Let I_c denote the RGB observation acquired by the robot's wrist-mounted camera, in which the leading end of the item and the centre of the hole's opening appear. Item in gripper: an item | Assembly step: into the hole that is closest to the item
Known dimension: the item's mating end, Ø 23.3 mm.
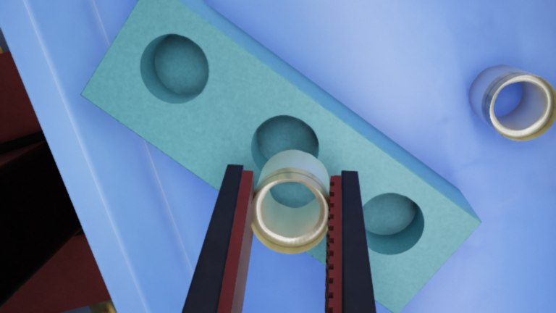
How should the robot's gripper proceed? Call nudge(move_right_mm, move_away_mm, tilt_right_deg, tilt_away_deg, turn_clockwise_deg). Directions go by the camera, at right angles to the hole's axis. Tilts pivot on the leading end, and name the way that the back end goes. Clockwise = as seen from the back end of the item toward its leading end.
nudge(-5.5, -7.8, 0, -1, 0)

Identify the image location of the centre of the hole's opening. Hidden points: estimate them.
(284, 148)

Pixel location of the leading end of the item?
(294, 182)

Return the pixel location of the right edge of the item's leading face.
(328, 189)

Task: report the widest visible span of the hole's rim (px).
68

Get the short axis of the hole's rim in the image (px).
65

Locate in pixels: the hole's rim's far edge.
(278, 180)

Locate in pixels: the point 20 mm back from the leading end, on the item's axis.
(291, 204)

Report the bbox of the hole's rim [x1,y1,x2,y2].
[251, 115, 319, 181]

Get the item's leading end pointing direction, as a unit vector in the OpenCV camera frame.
[0.07, -0.28, 0.96]

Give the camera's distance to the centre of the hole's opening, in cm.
20.1 cm

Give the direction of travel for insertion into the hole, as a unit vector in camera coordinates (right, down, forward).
[0.08, -0.27, 0.96]

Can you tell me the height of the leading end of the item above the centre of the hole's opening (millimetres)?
11.4
